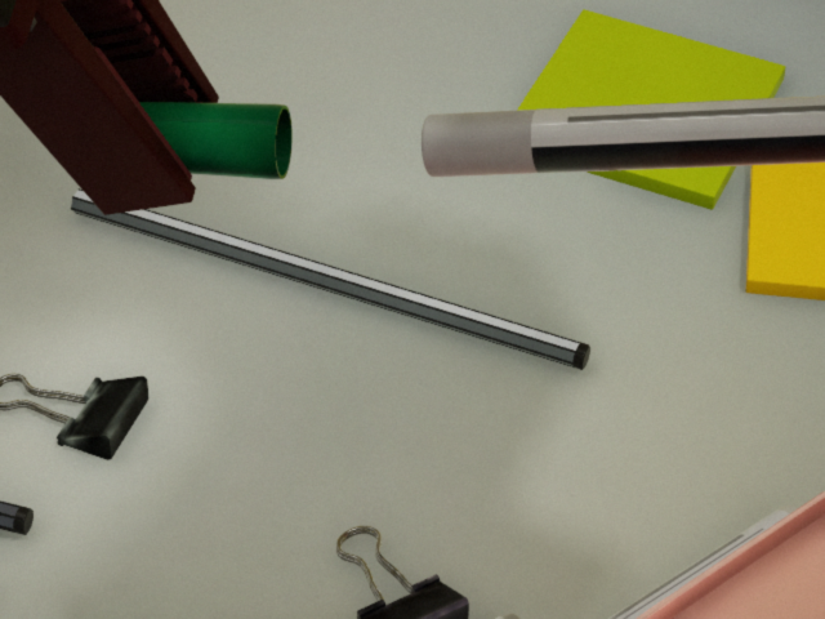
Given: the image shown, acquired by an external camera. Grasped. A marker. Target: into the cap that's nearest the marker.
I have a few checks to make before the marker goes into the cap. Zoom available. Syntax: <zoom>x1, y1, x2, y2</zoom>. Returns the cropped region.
<zoom>230, 0, 730, 500</zoom>
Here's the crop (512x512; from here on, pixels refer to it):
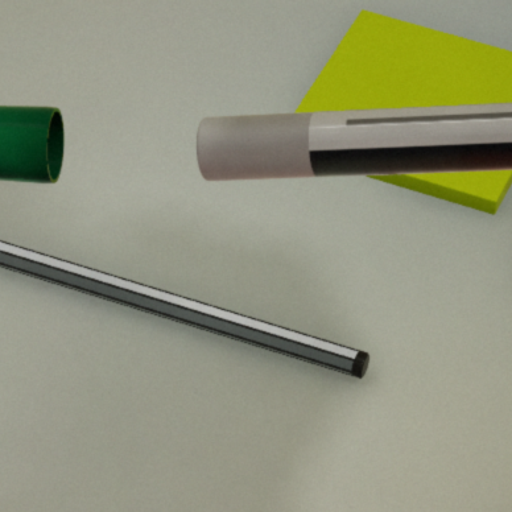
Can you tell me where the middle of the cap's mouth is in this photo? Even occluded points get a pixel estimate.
(55, 145)
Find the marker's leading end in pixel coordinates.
(204, 149)
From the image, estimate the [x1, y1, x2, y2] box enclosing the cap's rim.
[47, 111, 63, 179]
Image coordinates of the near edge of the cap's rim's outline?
(47, 145)
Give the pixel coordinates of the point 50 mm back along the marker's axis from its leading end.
(441, 139)
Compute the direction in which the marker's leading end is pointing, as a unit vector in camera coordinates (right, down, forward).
[-0.96, 0.02, 0.28]
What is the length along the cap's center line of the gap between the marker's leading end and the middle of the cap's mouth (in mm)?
31.2 mm
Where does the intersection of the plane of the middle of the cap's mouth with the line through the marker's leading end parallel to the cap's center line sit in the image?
(58, 143)
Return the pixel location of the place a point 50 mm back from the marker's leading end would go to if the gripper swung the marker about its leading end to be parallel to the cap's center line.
(444, 159)
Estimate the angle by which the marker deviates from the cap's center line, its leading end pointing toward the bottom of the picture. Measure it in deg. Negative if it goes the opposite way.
+5
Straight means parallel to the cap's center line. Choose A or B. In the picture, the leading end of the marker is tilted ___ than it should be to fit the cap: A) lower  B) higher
A
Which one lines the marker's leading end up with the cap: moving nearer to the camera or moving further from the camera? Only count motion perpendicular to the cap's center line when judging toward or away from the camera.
Nearer
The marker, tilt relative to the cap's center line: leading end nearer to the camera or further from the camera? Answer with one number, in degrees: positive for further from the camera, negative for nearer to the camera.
+6
